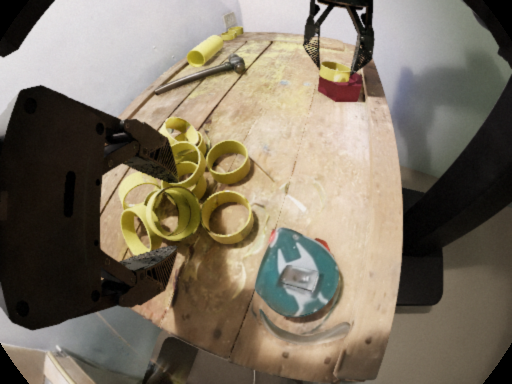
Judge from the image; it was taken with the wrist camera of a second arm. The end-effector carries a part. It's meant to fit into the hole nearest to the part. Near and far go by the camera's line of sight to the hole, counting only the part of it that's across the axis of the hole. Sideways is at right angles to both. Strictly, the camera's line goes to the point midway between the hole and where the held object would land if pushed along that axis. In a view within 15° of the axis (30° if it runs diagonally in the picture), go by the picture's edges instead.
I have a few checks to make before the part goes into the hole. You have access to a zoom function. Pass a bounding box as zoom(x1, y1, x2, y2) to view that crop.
zoom(290, 50, 390, 150)
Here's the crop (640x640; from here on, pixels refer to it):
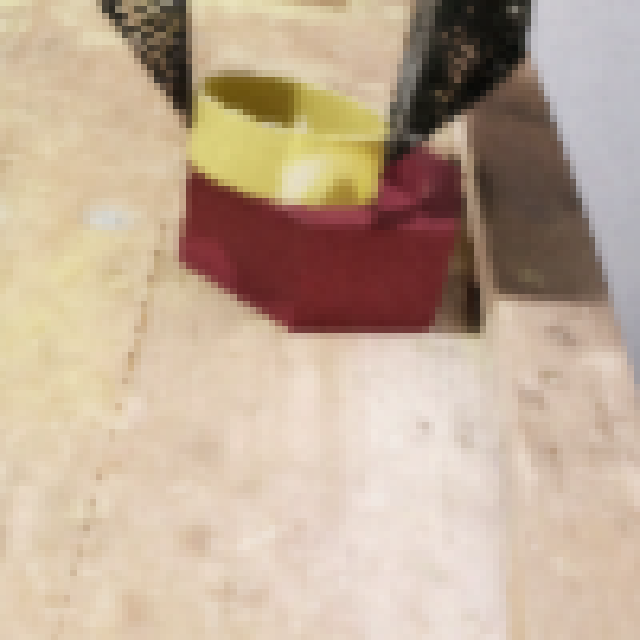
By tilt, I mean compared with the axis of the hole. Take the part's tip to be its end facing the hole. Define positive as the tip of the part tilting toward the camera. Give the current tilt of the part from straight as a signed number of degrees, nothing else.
4
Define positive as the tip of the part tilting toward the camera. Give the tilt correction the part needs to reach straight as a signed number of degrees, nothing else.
-4
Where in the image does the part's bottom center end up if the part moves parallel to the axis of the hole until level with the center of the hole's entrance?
[280, 185]
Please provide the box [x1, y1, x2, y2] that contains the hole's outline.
[235, 119, 429, 208]
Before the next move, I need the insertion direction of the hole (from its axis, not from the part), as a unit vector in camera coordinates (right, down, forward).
[0.09, 0.52, 0.85]
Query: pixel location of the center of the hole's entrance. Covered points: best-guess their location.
[333, 161]
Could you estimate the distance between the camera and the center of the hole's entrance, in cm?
40.1 cm
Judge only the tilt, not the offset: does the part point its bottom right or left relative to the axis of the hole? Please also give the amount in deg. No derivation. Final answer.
0°
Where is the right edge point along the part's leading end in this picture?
[376, 194]
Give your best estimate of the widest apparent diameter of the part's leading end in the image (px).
193
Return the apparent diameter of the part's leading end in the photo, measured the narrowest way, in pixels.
63
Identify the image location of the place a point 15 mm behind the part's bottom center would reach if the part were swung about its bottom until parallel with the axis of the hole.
[289, 122]
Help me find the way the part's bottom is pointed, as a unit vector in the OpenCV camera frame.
[0.05, 0.57, 0.82]
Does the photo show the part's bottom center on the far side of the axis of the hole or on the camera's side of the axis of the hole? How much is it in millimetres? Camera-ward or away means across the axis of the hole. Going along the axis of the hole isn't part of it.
Unclear from this view: somewhere between 29.0 mm to the camera's side and 9.0 mm to the camera's side. I'd look again from closer, or from another side.
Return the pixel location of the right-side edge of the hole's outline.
[430, 186]
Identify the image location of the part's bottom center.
[282, 170]
